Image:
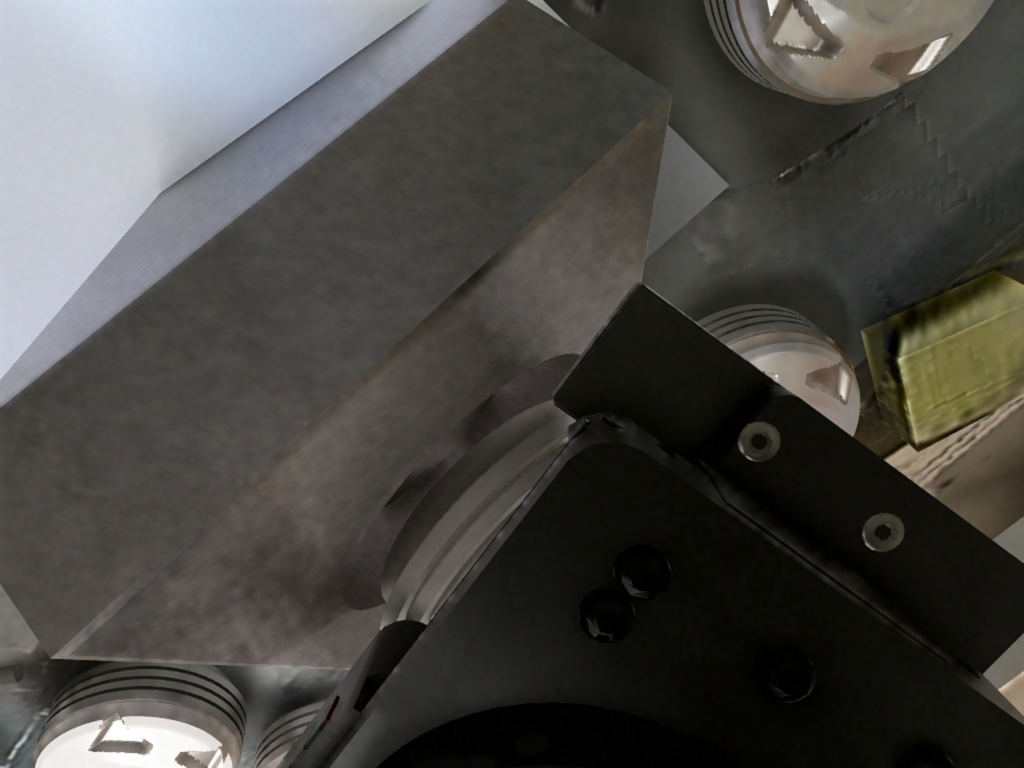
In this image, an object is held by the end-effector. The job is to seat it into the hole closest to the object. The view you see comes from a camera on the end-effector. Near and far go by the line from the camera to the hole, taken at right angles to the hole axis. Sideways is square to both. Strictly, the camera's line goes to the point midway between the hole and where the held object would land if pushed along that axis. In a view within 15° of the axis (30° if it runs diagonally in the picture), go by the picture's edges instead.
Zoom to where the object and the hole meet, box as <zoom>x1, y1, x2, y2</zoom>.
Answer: <zoom>170, 290, 630, 750</zoom>
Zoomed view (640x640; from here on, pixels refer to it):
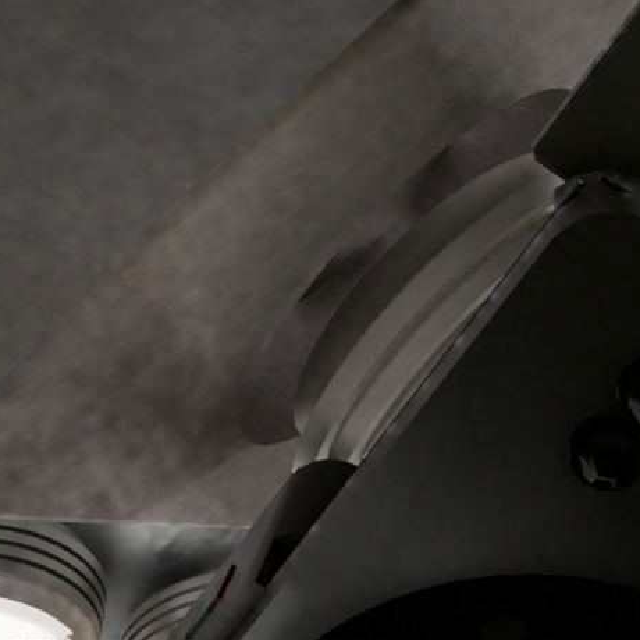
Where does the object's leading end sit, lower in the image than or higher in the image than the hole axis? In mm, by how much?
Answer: lower, 0.7 mm
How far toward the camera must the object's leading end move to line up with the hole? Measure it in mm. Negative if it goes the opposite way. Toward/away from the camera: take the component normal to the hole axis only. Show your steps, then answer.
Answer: Leading end at (452, 301), hole at (426, 271)
Gap along the axis ≈ 6.5 mm
Pushed straight in, it lands at (427, 277)
Its miss has a component of 5.3 px away from the camera
Scale that way ≈ 1.43 px/mm
Offset = 5.3 / 1.43 = 3.7 mm
Final answer: +3.7
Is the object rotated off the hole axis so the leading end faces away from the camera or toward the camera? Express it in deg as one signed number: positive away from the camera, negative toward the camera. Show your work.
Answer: Leading end at (452, 301)
10 mm back along its center line: (488, 339)
If it were straight, that would be at (491, 339)
The difference has a component of 1.3 px toward the camera
At about 0.99 px/mm, that's 1.3 / 0.99 = 1.3 mm
Its tail end leans asin(1.3 / 10) = 7° that way, so its leading end points away from the camera
Final answer: +7
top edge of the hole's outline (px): (582, 107)
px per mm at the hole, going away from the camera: 1.5
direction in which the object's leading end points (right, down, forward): [-0.67, -0.60, 0.45]
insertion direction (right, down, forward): [-0.71, -0.63, 0.32]
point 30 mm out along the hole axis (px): (547, 388)
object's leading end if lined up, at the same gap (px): (451, 295)
